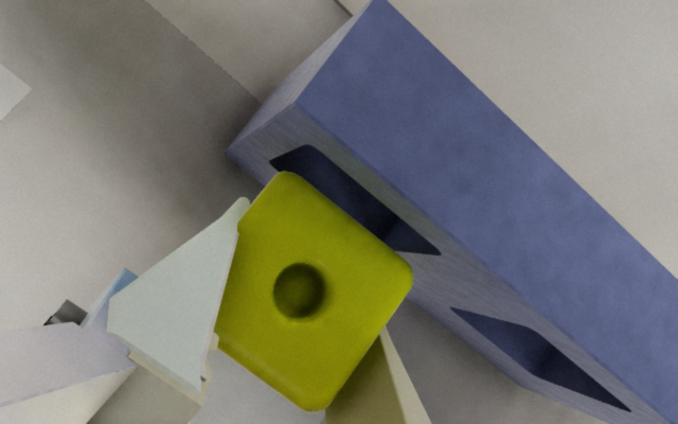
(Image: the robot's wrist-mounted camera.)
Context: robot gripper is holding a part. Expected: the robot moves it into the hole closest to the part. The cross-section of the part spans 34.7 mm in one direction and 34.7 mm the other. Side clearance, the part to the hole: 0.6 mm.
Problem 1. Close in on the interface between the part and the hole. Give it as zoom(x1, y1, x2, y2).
zoom(180, 90, 490, 400)
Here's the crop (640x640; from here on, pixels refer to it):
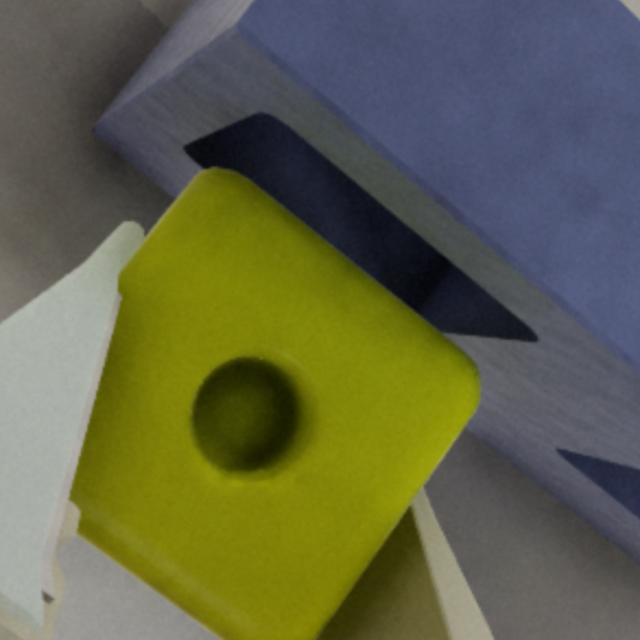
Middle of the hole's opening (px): x=346, y=236
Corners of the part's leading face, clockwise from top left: x=221, y=150, x=504, y=376, x=402, y=369, x=182, y=195
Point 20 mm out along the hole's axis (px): x=237, y=390
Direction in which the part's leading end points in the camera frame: [0.59, -0.78, 0.19]
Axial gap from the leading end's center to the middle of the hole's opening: 5 mm
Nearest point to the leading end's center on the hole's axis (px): x=320, y=272
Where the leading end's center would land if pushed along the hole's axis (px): x=350, y=240
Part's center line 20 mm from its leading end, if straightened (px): x=215, y=431
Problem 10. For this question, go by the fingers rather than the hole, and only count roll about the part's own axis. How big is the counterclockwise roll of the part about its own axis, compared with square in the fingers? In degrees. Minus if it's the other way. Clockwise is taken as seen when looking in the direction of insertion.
8
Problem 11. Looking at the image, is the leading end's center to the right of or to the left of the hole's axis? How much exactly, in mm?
1 mm right
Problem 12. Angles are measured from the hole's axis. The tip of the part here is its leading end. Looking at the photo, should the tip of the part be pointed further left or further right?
It should be pointed further left.
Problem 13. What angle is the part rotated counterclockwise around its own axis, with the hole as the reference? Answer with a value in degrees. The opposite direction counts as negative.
8
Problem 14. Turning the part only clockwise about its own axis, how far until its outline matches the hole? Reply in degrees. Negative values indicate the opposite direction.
8
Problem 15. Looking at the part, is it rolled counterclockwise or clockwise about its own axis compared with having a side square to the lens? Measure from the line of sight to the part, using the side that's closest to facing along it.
Clockwise
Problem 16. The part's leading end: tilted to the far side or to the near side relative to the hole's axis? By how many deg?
1° to the near side
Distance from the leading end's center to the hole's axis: 1 mm
